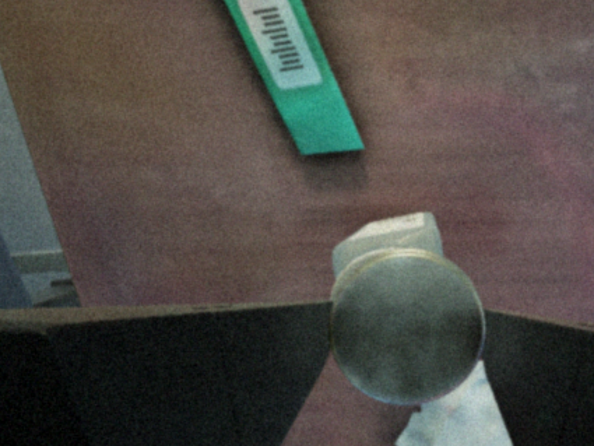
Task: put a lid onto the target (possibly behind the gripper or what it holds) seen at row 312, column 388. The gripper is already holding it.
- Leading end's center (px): (407, 323)
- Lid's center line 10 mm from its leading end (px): (407, 331)
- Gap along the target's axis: 9 mm
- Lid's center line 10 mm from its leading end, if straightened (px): (406, 337)
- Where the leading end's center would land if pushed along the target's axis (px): (408, 312)
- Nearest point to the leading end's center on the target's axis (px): (385, 323)

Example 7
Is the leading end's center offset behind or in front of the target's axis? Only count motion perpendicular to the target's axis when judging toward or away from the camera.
In front

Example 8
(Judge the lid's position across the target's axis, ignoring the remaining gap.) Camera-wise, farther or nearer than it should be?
Nearer

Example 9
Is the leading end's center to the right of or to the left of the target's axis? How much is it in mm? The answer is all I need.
7 mm right

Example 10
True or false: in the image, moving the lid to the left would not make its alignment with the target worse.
True

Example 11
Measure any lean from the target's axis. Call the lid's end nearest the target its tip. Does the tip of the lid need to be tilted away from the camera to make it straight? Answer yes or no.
no

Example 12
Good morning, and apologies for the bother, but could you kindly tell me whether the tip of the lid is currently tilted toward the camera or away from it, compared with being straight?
Away
